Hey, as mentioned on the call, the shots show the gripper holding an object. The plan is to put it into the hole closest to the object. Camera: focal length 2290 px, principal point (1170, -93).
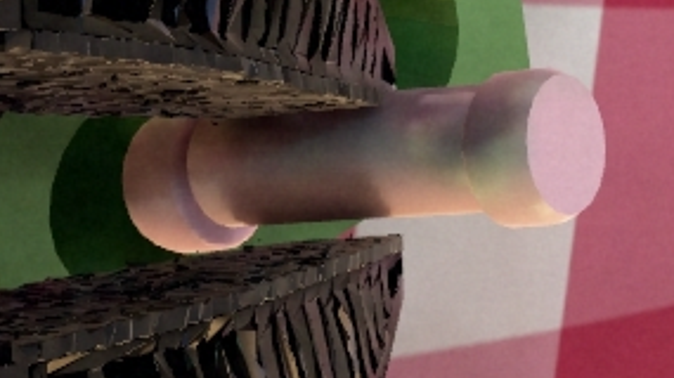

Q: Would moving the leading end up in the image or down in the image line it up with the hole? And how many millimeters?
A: down, 2 mm
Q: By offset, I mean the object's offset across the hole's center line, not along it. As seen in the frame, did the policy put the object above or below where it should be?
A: Above
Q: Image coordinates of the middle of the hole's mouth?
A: (135, 191)
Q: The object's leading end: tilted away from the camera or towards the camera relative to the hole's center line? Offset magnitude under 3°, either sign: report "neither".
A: neither
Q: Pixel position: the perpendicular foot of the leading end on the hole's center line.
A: (167, 198)
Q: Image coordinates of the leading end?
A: (170, 180)
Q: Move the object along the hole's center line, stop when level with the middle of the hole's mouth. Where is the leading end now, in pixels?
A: (139, 173)
